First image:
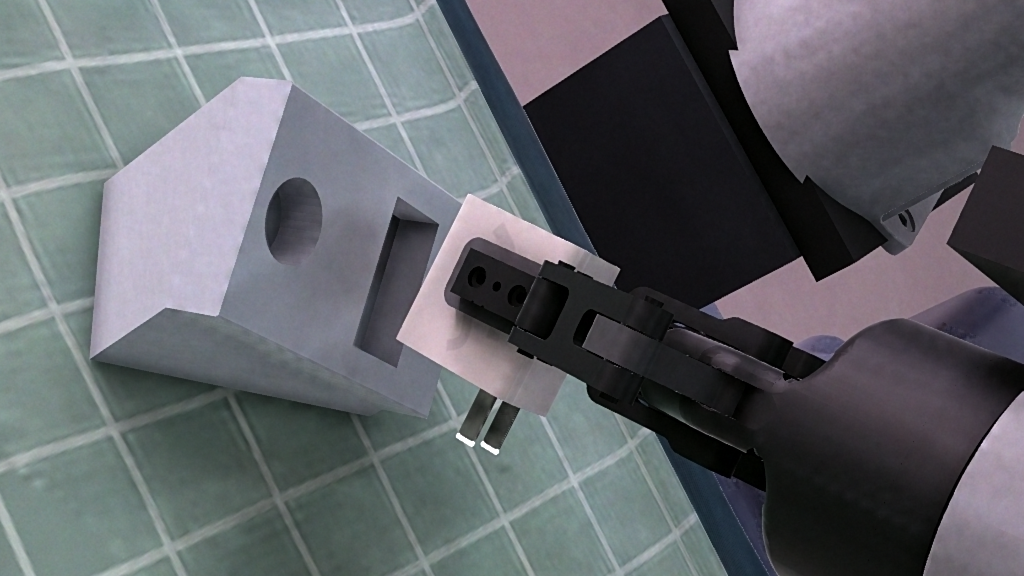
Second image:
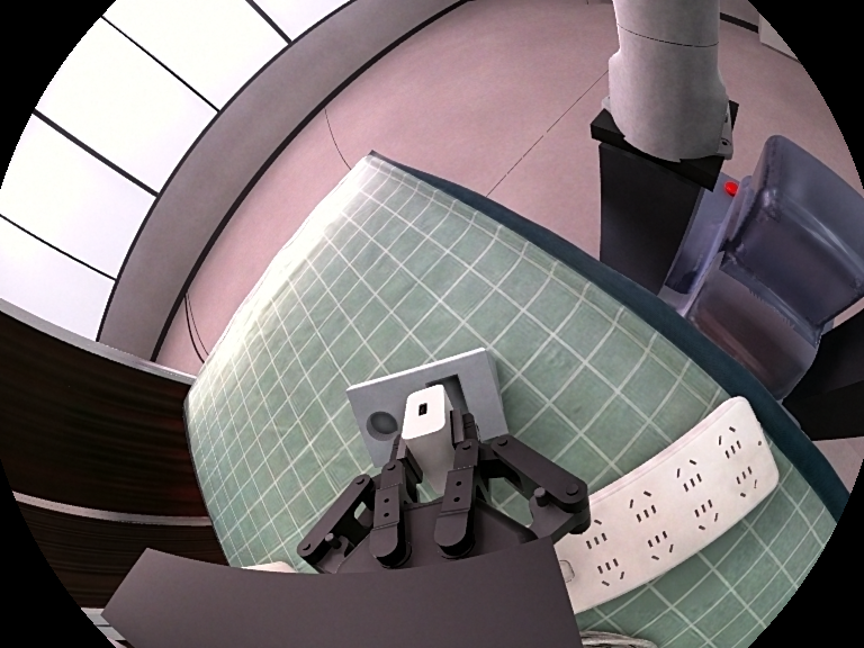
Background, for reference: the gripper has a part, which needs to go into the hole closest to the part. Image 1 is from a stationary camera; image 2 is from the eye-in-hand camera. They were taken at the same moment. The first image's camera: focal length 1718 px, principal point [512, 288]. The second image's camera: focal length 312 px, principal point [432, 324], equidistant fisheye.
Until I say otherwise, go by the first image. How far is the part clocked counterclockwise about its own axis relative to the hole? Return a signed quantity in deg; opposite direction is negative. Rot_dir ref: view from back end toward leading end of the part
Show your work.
Across its leading end, its midline runs from [414, 344] to [485, 202]
Matched to the hole, that would run from [410, 343] to [488, 204]
So it's rolled about 4° counterclockwise
So: 4

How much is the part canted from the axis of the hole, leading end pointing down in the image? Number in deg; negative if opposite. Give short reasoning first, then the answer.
Leading end at [449, 273]
10 mm back along its center line: [472, 285]
If it were straight, that would be at [476, 277]
The difference has a component of 8.5 px down in the image
At about 3.28 px/mm, that's 8.5 / 3.28 = 2.6 mm
Its back end leans asin(2.6 / 10) = 15° that way, so its leading end points up in the image
So: -15

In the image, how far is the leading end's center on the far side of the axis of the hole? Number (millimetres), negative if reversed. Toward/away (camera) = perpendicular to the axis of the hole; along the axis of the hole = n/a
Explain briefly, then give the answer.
The first image: leading end at [449, 273], hole at [397, 283]
The second image: leading end at [438, 416], hole at [450, 408]
Let g be the gap along the axis, d the offset away from the first image's camera, and s the offset downward in the first image
s ≈ -5.4 mm
In the first image it looks 15.5 mm out along the axis: 0.81 g + 0.58 d = 15.5
In the second image it looks -8.7 mm across the axis (right is positive): 0.9 d + 0.44 s = -8.7
Solving: g = 24.2 mm, d = -7.0 mm
So: -7.0

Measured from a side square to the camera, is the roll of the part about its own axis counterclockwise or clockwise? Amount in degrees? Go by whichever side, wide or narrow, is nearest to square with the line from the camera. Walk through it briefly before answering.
Across its leading end, its midline runs from [414, 344] to [485, 202]
Square to the camera, that would run from [412, 344] to [487, 203]
So it's rolled about 2° counterclockwise
So: 2 deg counterclockwise

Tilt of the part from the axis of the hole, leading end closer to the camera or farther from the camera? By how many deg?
7 deg farther

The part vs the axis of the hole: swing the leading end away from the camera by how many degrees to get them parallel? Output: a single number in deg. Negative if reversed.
-7
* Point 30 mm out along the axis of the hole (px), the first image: [475, 295]
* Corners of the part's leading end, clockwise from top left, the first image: [465, 191], [505, 213], [434, 353], [392, 336]
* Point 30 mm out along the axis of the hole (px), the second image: [451, 420]
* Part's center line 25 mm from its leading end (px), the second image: [438, 438]
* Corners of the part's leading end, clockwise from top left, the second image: [410, 393], [440, 383], [464, 436], [436, 445]
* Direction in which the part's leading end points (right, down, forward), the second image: [0.01, -0.31, 0.95]
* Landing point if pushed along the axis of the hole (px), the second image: [439, 406]
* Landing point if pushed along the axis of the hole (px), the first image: [386, 264]
